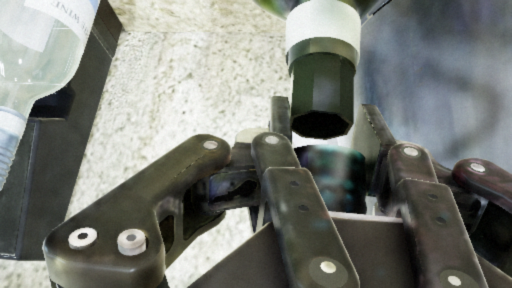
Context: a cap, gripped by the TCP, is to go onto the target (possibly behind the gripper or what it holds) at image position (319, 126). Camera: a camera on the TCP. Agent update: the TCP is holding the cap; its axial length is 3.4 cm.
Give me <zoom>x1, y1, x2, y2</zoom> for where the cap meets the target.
<zoom>240, 70, 390, 220</zoom>
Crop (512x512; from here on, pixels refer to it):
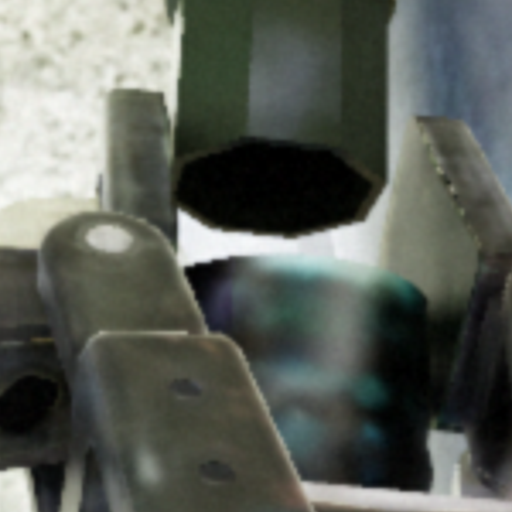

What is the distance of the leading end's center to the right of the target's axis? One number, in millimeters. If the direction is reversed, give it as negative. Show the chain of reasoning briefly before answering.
Leading end at [284, 308], target at [272, 191]
Gap along the axis ≈ 13.4 mm
Pushed straight on, it lands at [288, 200]
Its miss has a component of 16.3 px right
Scale that way ≈ 8.85 px/mm
Offset = 16.3 / 8.85 = 1.8 mm
So: 1.8
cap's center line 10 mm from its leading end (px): [283, 394]
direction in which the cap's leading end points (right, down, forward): [0.08, -0.92, 0.39]
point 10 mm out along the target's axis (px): [269, 271]
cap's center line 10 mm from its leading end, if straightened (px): [281, 394]
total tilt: 1 deg
